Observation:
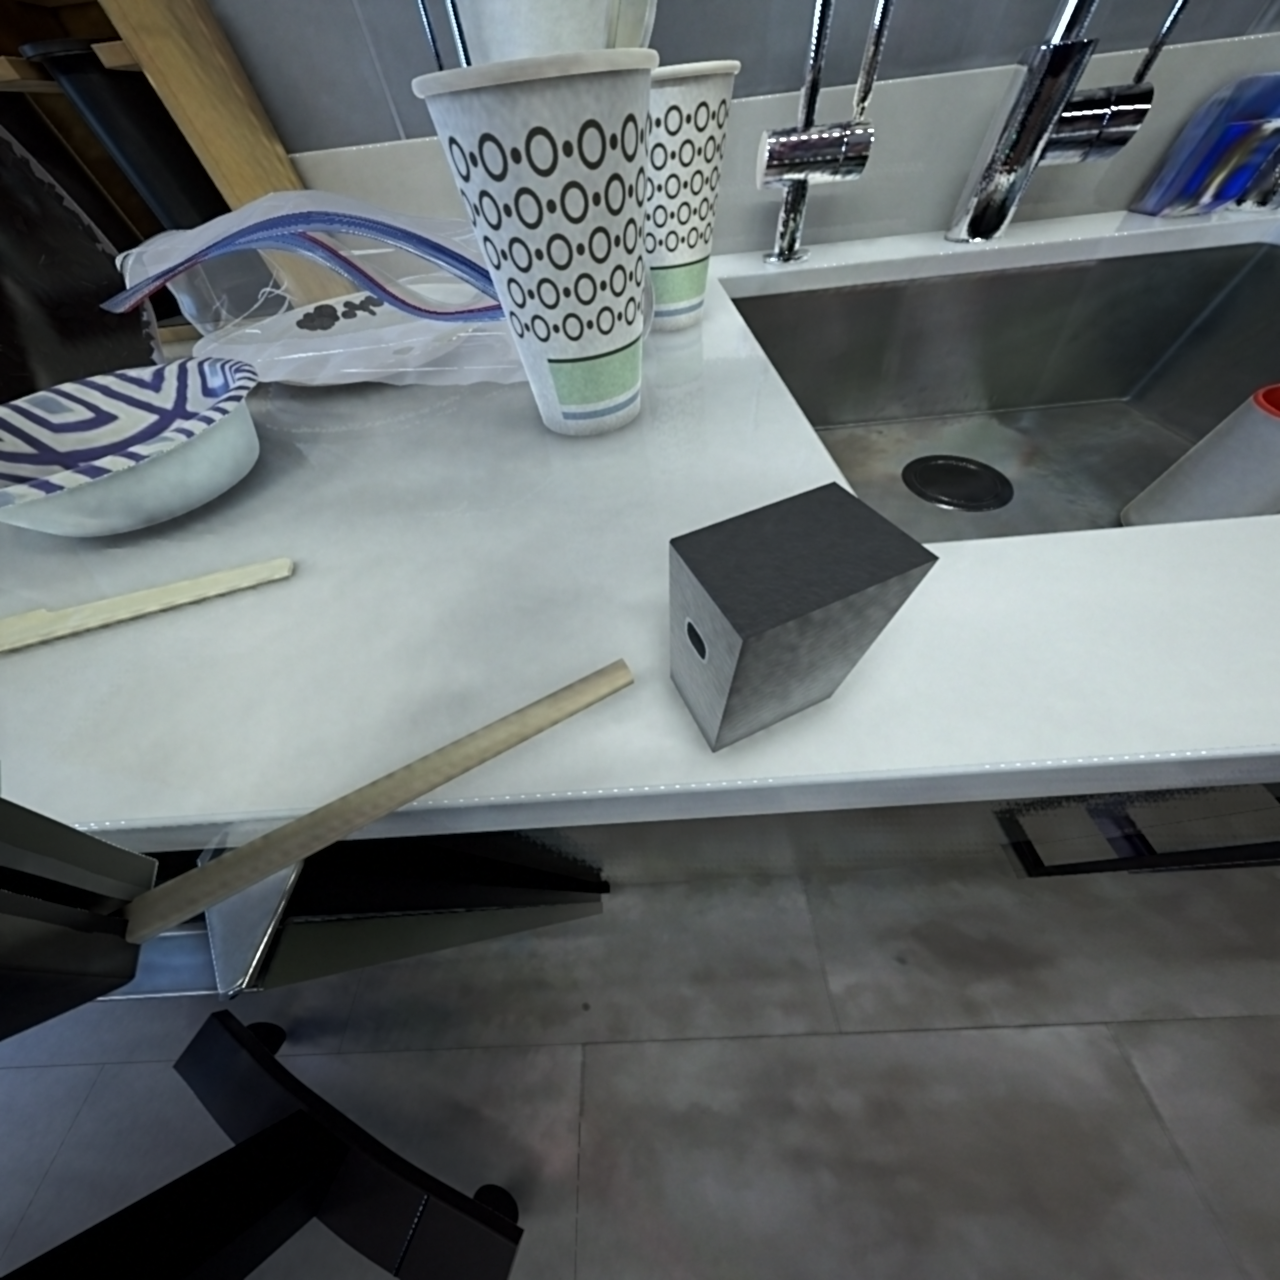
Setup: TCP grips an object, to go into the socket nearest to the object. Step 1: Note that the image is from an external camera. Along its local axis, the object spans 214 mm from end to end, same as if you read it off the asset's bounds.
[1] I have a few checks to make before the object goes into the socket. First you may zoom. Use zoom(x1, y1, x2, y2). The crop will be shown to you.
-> zoom(510, 510, 810, 810)
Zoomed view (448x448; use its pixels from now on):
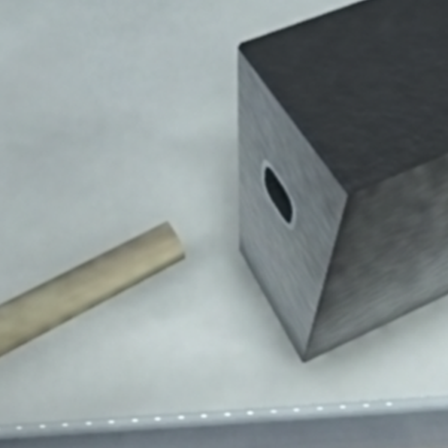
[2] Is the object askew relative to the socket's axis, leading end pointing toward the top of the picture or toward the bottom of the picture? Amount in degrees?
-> 4° up
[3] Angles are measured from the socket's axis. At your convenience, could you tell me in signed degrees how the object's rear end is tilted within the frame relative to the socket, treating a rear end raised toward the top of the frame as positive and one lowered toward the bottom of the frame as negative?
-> -4°
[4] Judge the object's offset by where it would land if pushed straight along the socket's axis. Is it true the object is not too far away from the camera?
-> Yes
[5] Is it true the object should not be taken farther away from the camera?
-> No
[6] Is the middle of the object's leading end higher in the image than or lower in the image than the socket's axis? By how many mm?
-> 0 mm
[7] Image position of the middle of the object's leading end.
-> (175, 239)
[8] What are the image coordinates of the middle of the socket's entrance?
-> (277, 195)
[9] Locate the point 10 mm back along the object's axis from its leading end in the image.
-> (109, 273)
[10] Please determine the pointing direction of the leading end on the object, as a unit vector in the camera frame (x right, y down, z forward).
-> [0.88, -0.42, 0.23]
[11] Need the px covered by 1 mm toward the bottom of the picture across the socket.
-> 6.9
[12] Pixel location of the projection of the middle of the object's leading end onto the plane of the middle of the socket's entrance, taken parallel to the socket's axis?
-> (282, 195)
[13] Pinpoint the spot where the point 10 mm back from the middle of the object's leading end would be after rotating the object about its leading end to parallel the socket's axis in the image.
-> (106, 268)
